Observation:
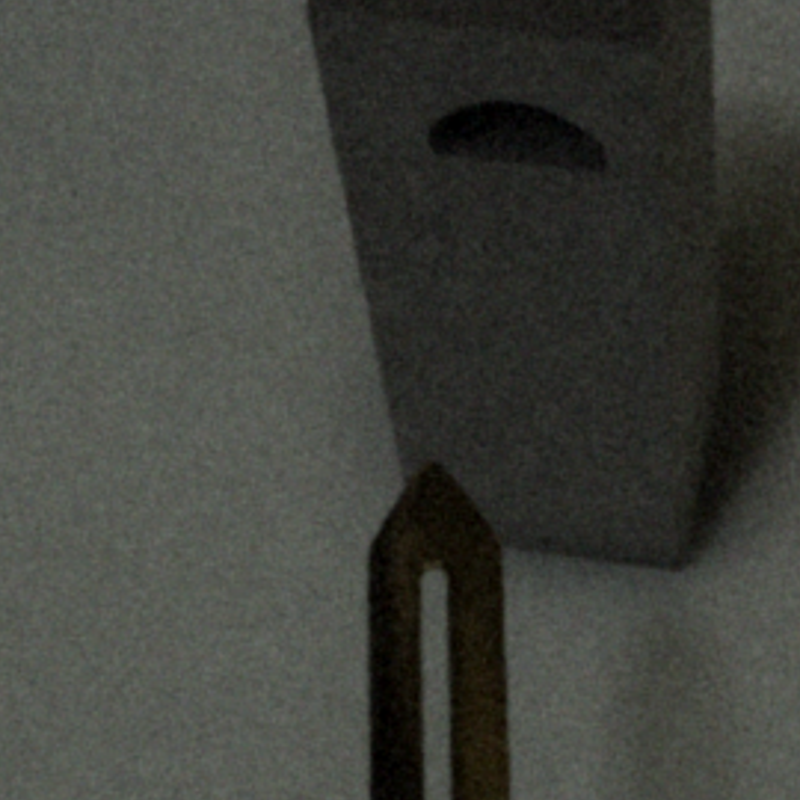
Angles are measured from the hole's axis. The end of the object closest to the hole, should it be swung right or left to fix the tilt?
It should be swung right.
